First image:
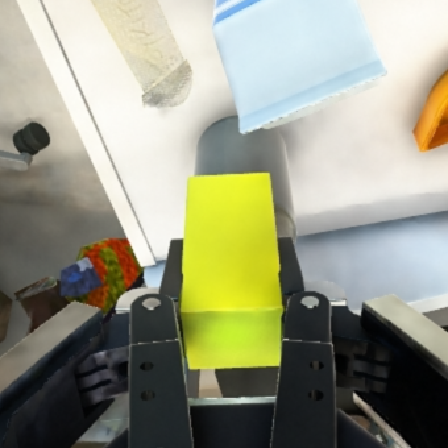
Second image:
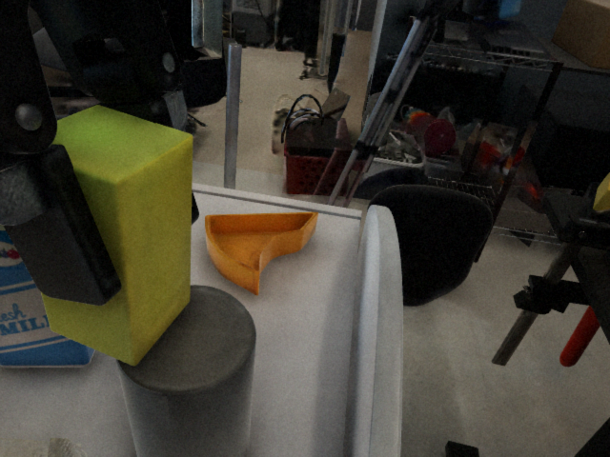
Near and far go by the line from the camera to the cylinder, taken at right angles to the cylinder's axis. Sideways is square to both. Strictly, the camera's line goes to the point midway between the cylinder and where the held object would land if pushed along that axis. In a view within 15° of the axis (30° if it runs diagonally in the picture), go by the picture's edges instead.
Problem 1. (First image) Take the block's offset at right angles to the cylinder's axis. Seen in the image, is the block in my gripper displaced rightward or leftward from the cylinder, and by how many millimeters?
Leftward, 4.4 mm
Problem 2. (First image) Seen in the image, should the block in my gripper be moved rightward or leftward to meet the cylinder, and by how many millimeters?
Rightward, 4.4 mm
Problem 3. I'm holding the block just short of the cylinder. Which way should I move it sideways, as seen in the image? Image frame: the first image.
Right.
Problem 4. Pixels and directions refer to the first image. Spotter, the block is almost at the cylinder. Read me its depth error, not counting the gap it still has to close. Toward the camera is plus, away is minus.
+19.3 mm
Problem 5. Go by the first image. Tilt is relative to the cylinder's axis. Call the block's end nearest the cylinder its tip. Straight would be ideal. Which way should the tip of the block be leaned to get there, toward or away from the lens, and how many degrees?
Away from the lens, 3°
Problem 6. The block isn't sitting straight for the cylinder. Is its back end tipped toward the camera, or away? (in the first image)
Away
